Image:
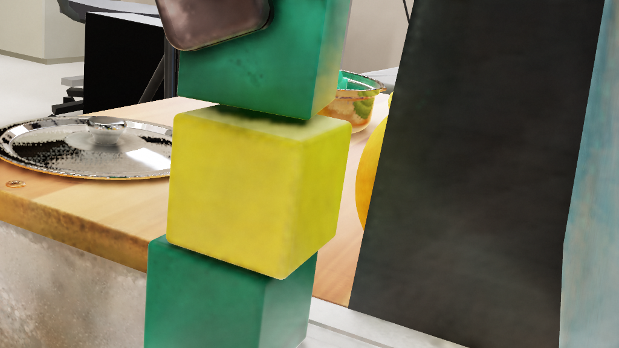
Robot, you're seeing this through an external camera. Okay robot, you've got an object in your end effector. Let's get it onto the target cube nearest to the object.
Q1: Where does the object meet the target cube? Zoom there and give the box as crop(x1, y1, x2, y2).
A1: crop(90, 0, 420, 330)
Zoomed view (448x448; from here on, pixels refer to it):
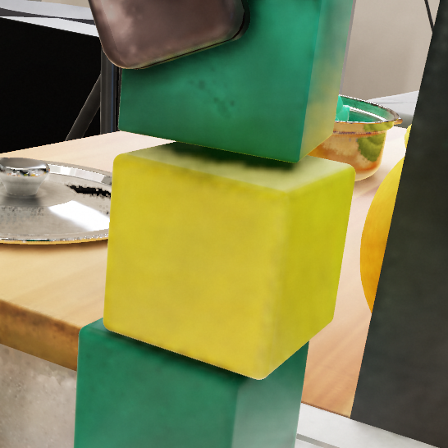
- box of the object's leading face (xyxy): [116, 109, 332, 164]

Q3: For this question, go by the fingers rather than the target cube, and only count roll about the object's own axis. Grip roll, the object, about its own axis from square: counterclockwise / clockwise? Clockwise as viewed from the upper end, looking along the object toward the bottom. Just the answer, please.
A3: counterclockwise

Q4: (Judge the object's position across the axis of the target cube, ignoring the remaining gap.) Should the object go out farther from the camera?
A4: No

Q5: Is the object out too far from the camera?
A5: Yes
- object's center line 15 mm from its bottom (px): (243, 43)
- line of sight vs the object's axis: 79 deg
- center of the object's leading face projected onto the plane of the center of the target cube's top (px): (232, 143)

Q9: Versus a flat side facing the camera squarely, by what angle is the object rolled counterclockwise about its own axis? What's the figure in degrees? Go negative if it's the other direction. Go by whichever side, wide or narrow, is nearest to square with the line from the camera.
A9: -16

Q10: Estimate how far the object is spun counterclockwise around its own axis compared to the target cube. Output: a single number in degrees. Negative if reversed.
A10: 11
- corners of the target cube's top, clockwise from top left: (110, 150), (208, 130), (360, 164), (288, 194)
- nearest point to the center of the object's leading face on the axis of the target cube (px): (243, 147)
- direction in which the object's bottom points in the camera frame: [-0.14, 0.95, 0.30]
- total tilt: 0 deg
